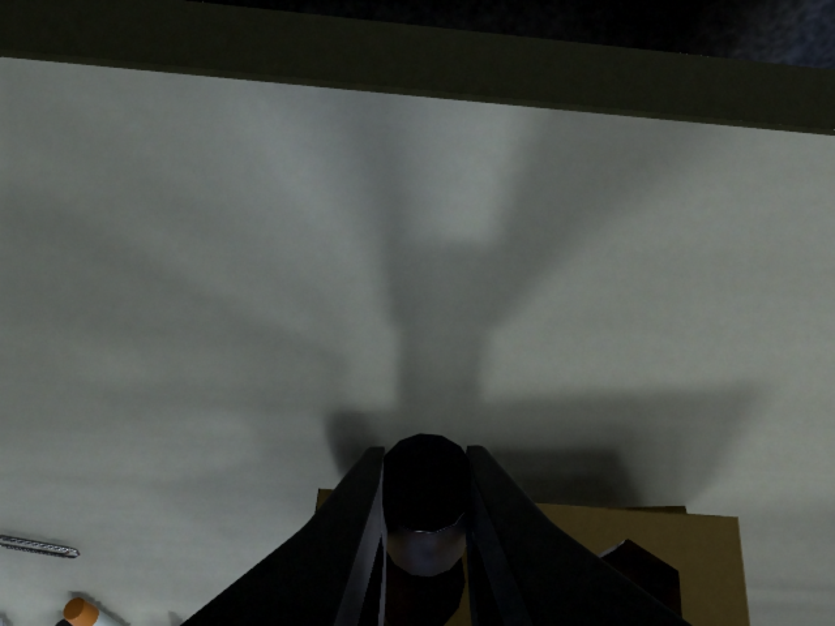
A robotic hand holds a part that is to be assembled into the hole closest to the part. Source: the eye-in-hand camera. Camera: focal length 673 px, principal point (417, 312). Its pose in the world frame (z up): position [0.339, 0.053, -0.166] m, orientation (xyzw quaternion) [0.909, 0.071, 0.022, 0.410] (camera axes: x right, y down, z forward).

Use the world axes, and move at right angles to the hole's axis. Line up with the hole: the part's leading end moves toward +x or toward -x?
-x
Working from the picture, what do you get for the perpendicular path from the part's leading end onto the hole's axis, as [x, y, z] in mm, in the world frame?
[-2.7, -3.2, 8.7]
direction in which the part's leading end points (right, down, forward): [0.01, 0.47, 0.88]
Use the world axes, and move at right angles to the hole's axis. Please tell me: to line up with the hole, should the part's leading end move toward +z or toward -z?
+z
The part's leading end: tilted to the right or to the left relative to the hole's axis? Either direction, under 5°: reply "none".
left
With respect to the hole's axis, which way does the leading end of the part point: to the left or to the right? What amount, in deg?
left, 6°
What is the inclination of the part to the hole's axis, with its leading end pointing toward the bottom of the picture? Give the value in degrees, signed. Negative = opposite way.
2
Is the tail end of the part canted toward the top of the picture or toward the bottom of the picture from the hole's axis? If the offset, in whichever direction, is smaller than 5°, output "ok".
ok
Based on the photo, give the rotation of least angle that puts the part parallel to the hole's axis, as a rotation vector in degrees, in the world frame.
[2, -1, 6]
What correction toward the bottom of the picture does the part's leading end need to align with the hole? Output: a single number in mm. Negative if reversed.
9.0
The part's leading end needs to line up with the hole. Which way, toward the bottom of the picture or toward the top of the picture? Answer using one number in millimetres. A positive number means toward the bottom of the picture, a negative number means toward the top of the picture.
9.0
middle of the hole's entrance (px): (411, 577)
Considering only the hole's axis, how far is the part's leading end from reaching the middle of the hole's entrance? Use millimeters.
Can't tell exactly from nearly end-on: roughly 0 to 4 mm. A side view would settle it.
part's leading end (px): (425, 531)
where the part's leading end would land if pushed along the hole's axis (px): (426, 533)
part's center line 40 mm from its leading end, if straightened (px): (398, 495)
